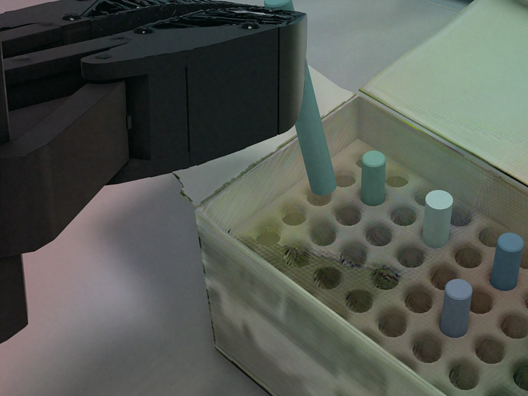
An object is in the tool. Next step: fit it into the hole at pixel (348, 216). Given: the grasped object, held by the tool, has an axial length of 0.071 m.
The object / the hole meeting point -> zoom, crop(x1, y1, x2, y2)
crop(220, 100, 390, 270)
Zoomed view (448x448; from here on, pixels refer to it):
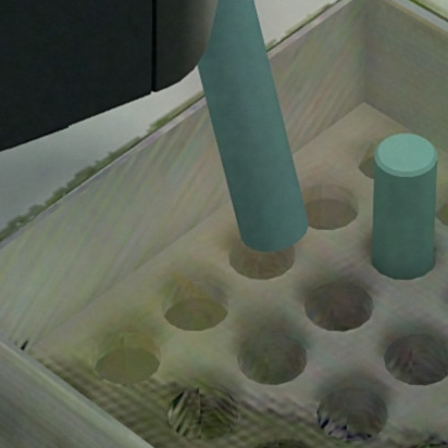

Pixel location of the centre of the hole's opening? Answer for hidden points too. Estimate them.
(339, 306)

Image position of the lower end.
(274, 229)

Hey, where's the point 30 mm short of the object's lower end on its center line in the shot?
(226, 35)

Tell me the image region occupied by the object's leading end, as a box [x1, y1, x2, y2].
[241, 207, 308, 251]

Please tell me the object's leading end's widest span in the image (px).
69 px

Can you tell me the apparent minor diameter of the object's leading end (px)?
43 px

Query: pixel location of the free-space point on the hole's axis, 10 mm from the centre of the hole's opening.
(339, 252)

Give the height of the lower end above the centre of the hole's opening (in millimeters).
15.2 mm

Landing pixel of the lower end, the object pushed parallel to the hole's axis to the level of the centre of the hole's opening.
(275, 312)

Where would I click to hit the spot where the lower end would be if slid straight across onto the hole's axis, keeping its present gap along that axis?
(339, 222)

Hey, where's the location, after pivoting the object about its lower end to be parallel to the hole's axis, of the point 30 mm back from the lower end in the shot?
(271, 46)

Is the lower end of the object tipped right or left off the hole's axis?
right

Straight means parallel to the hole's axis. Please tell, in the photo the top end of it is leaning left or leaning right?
left

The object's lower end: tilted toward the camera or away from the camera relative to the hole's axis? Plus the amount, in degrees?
toward, 5°

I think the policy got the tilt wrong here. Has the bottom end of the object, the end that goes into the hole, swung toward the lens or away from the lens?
toward

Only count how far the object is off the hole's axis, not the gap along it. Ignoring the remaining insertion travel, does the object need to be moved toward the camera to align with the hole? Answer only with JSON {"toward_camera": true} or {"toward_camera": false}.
{"toward_camera": false}

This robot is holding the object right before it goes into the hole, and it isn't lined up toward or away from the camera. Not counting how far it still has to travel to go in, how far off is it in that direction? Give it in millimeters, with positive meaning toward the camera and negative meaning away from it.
+1.1 mm
